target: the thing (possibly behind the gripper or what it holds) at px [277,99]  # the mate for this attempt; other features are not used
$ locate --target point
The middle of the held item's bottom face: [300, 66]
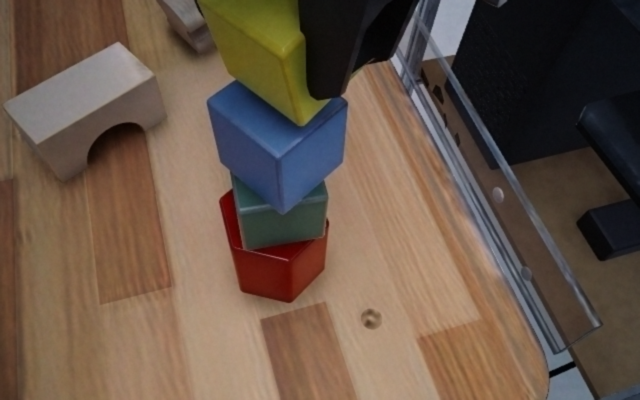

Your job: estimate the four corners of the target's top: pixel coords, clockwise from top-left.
[203, 99], [277, 48], [350, 100], [278, 159]
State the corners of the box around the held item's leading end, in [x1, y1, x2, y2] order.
[227, 9, 375, 130]
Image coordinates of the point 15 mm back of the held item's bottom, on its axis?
[292, 28]
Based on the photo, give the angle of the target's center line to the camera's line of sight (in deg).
42
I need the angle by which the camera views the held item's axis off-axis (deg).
39
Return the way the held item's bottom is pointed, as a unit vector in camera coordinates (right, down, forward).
[0.10, 0.41, 0.91]
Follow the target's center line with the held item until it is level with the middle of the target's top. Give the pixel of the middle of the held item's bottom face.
[299, 86]
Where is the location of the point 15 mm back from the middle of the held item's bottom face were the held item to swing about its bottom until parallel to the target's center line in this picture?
[302, 22]
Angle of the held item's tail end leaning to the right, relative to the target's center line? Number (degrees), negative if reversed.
-10
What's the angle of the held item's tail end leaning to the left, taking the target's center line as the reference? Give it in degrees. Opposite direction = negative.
10
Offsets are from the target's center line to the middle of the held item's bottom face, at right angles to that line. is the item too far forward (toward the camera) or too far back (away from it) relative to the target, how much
too far back, 5.5 mm
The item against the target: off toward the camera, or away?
away
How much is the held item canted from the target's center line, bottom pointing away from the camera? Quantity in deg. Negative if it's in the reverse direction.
7
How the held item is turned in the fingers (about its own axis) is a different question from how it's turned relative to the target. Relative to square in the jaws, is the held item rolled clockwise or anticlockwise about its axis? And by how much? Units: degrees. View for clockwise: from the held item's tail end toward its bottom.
2° clockwise
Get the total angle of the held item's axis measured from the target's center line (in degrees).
12
